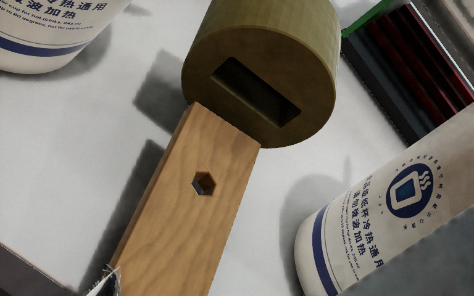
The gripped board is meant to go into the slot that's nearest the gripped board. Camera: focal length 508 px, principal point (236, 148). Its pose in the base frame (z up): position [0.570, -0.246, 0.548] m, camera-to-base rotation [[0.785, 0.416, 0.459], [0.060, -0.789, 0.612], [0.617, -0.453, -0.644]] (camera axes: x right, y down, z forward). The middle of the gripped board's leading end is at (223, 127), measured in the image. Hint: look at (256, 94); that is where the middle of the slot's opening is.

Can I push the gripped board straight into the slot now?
No. Tilt the gripped board's tail end 5° right and 8° towards the camera, pivoting on its leading end. Turn it 4° clockwise, as seen from its tail end. Shift the gripped board 7.1 mm right and 10.0 mm towards the camera. Then slide it straight in.
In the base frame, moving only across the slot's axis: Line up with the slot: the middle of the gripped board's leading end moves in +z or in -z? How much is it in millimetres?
12.2 mm +z
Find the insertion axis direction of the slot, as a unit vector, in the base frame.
[0.17, 0.99, 0.00]
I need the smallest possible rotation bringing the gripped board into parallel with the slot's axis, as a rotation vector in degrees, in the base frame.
[-9, 2, 1]
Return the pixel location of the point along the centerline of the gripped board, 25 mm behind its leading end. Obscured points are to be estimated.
(196, 190)
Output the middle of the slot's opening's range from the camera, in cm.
16.2 cm
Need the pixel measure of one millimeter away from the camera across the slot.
2.4
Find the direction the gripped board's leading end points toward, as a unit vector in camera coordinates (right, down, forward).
[0.30, -0.77, 0.57]
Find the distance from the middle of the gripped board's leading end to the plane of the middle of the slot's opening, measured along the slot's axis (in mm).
8.3
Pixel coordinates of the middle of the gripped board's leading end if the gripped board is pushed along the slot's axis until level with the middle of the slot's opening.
(228, 110)
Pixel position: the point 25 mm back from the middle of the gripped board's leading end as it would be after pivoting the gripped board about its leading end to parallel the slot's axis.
(205, 186)
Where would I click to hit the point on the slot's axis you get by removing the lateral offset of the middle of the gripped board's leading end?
(251, 111)
